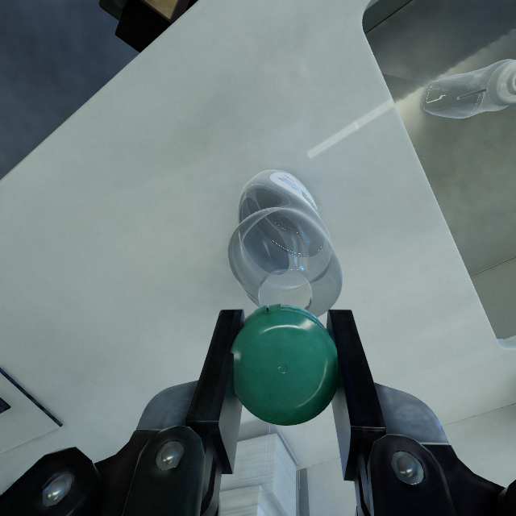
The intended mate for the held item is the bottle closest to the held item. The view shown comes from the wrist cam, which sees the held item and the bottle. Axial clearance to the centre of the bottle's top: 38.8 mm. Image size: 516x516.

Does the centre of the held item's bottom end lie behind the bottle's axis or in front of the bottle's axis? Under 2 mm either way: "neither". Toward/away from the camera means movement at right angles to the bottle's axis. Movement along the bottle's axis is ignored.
neither
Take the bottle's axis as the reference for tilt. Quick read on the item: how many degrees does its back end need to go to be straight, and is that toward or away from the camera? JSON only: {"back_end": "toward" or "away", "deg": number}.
{"back_end": "away", "deg": 28}
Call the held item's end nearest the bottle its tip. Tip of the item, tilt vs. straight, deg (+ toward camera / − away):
-28°
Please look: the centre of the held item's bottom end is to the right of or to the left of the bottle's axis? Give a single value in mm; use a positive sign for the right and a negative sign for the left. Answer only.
0
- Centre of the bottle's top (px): (285, 292)
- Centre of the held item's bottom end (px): (284, 350)
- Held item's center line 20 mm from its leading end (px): (283, 366)
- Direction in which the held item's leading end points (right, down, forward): [0.11, 0.11, 0.99]
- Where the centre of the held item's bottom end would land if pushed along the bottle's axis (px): (285, 292)
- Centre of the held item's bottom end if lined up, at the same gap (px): (284, 350)
